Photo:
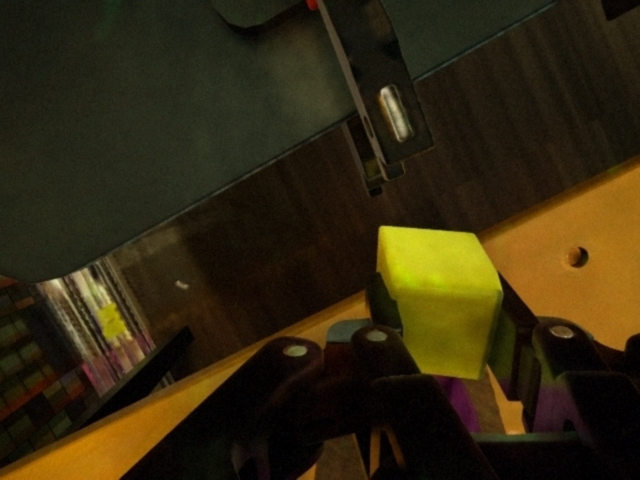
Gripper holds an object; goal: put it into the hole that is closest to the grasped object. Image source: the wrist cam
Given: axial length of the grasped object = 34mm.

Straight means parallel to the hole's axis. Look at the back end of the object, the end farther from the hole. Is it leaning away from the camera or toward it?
Toward it
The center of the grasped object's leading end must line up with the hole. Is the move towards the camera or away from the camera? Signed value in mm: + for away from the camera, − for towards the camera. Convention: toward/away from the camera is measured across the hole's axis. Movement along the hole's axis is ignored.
2
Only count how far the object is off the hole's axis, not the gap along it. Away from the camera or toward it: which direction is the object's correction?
Away from the camera.
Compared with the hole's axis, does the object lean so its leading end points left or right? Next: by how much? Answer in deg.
left, 2.6°
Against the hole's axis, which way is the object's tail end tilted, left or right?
right
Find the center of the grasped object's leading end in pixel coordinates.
[424, 342]
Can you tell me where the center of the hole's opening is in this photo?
[419, 397]
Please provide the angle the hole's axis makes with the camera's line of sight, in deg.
46.7°
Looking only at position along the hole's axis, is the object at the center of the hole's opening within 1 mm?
no
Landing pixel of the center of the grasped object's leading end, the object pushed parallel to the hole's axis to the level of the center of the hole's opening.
[419, 401]
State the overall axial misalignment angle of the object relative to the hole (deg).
8.1°
